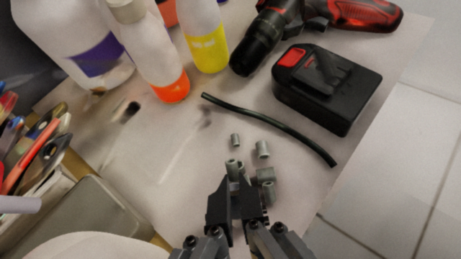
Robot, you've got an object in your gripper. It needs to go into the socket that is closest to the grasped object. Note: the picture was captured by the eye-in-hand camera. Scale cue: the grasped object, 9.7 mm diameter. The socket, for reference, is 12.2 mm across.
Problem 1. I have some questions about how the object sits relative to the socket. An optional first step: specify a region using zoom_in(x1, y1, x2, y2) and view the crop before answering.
zoom_in(180, 120, 280, 220)
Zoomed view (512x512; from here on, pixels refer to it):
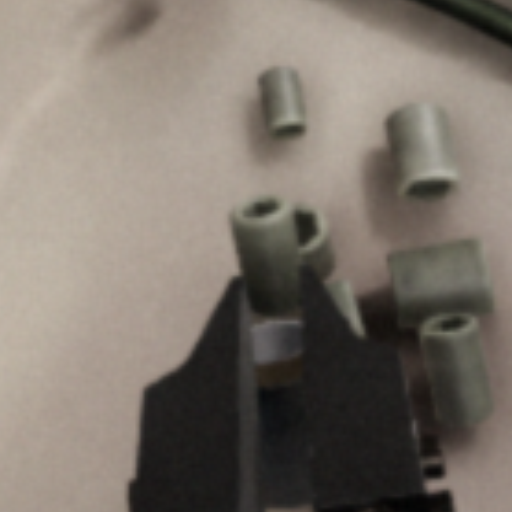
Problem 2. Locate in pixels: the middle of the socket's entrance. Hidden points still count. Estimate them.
x=271, y=342
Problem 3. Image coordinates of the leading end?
x=278, y=301
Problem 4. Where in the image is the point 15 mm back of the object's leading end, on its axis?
x=261, y=216
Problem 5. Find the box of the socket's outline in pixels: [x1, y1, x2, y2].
[234, 322, 309, 362]
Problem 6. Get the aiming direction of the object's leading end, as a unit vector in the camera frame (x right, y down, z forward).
[0.18, 0.93, 0.31]
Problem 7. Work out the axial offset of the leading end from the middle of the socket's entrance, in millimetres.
7.9 mm
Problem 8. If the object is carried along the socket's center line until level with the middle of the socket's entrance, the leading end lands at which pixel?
x=288, y=346
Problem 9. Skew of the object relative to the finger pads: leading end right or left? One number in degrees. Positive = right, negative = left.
0.7
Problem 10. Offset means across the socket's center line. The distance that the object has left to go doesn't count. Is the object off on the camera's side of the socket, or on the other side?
the camera's side
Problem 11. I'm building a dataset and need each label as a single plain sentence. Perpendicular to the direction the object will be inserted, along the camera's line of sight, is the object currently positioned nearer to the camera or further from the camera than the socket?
It is positioned nearer to the camera.
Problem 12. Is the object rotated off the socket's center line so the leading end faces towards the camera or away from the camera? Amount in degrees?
Away, 2.3 degrees
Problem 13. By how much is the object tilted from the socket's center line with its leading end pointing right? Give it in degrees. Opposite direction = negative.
-0.6
